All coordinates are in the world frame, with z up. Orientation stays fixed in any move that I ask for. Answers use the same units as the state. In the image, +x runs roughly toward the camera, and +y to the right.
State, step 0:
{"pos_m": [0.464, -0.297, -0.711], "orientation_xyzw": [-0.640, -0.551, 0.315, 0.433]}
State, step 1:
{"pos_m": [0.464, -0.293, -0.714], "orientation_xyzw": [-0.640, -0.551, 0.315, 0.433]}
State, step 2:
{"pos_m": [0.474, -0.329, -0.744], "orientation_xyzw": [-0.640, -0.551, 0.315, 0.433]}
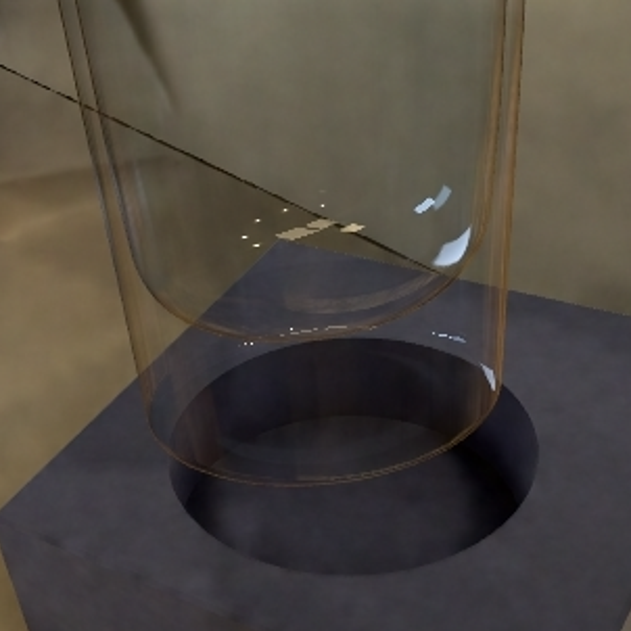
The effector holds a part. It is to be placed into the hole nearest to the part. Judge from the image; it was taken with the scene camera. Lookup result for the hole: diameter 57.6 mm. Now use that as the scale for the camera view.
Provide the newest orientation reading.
[-0.640, -0.551, 0.315, 0.433]

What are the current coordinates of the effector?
[0.474, -0.329, -0.744]

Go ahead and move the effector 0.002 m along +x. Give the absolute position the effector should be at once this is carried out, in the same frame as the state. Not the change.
[0.476, -0.329, -0.744]

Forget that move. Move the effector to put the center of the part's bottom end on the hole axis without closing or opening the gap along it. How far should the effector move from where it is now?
[0.004, 0.004, 0.000]
